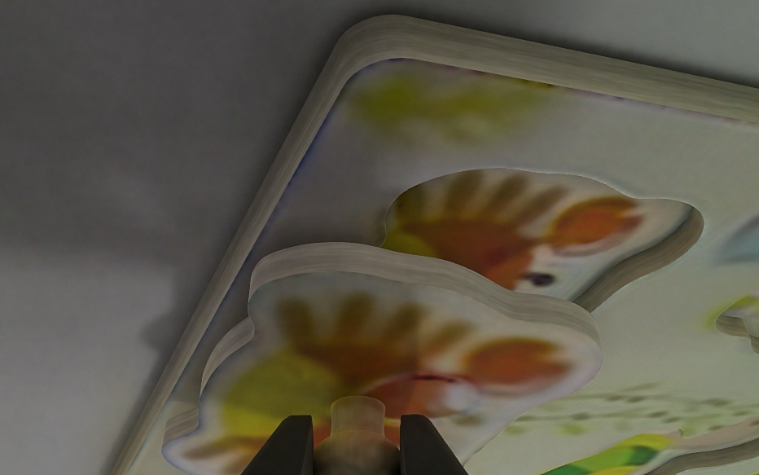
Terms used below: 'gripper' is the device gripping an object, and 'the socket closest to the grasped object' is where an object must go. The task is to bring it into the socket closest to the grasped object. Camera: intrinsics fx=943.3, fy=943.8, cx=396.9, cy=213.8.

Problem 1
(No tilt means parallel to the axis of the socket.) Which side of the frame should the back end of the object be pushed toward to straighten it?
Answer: Right
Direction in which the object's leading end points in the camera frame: [-0.01, -0.78, 0.62]
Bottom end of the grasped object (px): [368, 387]
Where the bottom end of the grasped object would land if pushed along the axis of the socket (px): [359, 321]
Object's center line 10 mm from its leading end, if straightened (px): [378, 462]
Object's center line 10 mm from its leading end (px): [367, 460]
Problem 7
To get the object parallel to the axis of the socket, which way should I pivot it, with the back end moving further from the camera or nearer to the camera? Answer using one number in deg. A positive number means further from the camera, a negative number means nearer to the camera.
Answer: 6
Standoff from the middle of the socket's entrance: 9.7 mm
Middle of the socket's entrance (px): [476, 305]
